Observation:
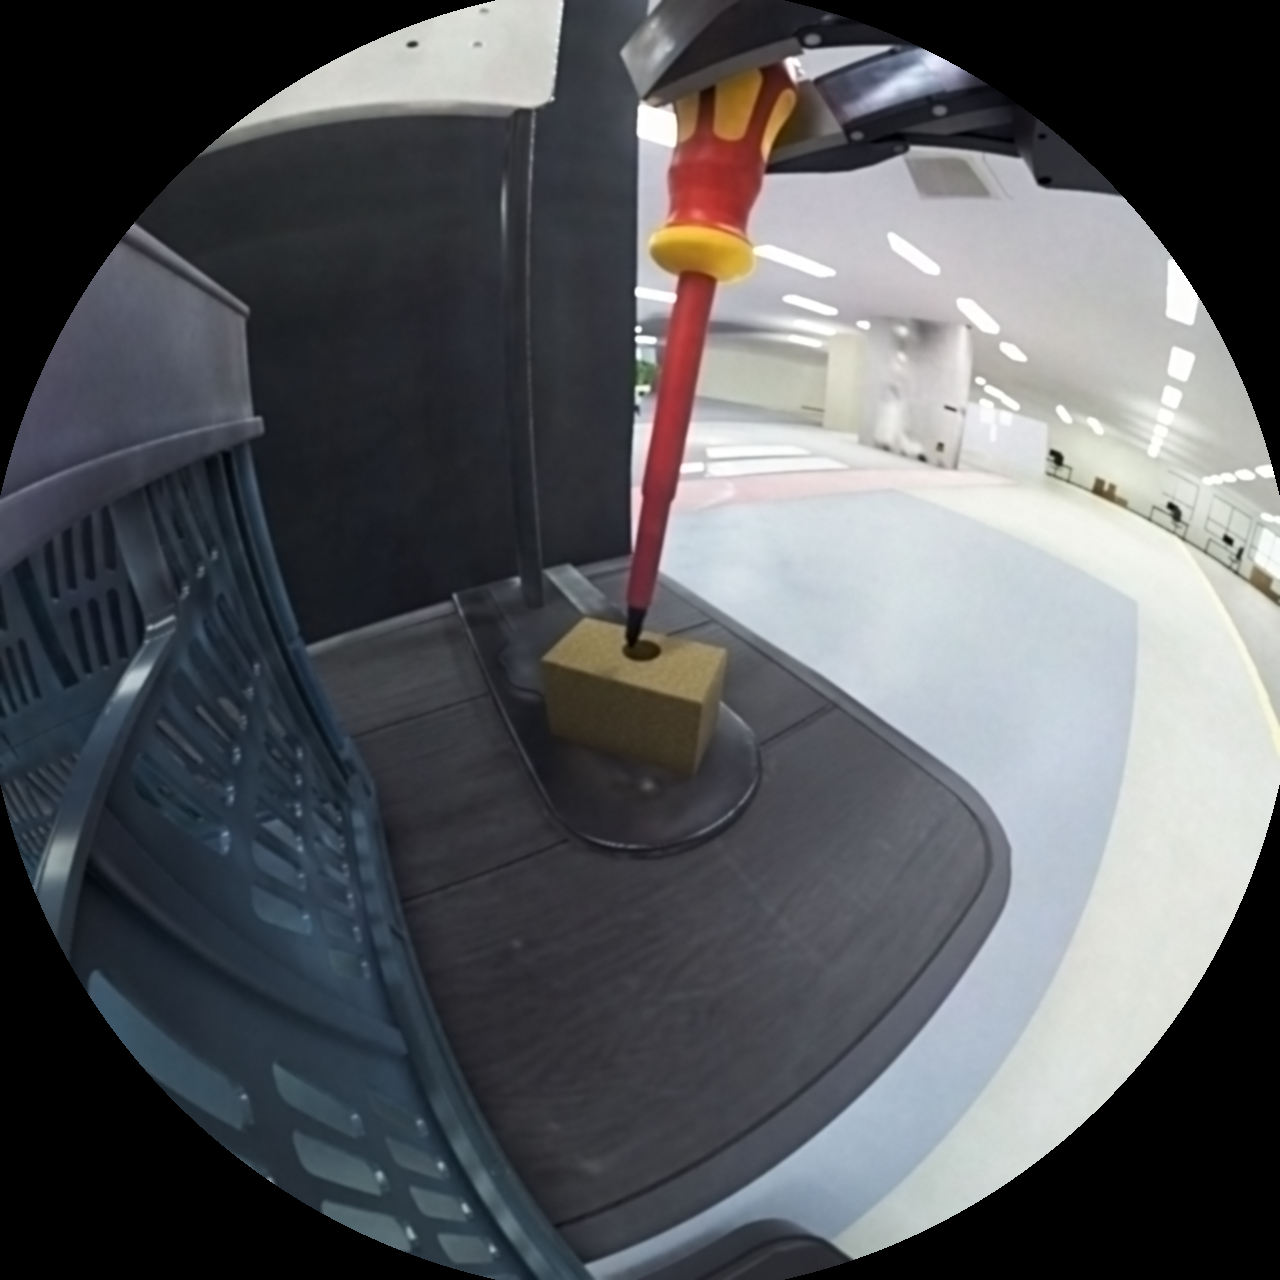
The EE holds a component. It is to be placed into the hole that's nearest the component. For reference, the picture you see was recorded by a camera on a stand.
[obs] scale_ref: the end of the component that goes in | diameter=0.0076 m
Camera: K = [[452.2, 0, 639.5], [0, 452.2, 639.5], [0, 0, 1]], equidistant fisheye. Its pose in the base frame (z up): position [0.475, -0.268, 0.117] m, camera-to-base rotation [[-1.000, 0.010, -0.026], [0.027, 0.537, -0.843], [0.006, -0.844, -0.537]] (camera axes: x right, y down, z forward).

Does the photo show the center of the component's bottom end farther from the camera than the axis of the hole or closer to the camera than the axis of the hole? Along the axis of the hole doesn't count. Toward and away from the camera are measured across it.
closer
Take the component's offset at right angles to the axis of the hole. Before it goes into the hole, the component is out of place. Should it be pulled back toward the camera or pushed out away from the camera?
Pushed out
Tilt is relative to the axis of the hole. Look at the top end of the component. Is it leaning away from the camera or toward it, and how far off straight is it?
Away from the camera, 1.6 degrees
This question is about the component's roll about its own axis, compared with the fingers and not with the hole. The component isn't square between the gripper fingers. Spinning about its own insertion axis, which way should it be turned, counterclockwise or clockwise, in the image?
clockwise
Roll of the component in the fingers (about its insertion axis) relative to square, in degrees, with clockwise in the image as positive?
-22.8°
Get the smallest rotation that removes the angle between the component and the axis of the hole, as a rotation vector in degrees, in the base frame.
[-1, 9, 0]
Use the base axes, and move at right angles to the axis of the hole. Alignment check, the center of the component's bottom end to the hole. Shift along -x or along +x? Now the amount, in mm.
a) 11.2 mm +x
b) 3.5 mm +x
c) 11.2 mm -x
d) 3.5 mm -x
d
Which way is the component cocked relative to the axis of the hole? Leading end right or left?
left
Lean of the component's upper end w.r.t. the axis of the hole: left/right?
right
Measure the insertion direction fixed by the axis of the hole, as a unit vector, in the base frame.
[0.00, 0.00, -1.00]
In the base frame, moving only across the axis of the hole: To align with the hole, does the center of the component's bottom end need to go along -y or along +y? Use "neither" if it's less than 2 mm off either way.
-y
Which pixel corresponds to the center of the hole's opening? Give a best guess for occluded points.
(641, 650)
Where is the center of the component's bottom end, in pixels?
(630, 647)
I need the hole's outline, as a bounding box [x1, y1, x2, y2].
[622, 639, 661, 661]
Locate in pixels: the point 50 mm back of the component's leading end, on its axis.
(661, 480)
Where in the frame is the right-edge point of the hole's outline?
(661, 650)
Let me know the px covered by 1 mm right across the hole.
3.1
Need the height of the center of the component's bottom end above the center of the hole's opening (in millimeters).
6.3 mm
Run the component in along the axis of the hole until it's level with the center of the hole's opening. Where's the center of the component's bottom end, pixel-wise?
(631, 665)
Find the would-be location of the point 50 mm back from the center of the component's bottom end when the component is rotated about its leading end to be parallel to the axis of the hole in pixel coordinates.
(630, 479)
